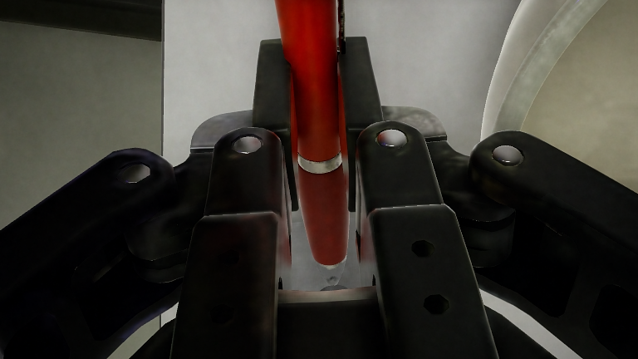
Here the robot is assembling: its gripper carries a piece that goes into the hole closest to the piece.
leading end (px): (332, 282)
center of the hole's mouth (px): (334, 299)
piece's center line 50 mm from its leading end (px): (321, 162)
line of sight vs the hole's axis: 40°
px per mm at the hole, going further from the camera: 2.5
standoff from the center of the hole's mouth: 8 mm
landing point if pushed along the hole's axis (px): (334, 298)

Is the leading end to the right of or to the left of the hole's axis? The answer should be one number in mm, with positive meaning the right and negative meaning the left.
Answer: 0

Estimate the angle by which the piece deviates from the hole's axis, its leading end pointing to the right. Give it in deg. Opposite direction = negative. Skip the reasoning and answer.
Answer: -1

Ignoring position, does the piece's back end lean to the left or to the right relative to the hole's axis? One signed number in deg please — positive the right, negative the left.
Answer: 1

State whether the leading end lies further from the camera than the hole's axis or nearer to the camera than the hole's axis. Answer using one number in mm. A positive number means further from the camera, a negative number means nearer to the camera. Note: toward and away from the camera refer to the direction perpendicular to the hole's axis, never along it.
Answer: 0

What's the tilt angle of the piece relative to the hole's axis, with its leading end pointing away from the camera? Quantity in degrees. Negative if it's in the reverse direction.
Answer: 5

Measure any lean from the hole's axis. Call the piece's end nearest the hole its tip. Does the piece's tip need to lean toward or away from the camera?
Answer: It needs to lean toward the camera.
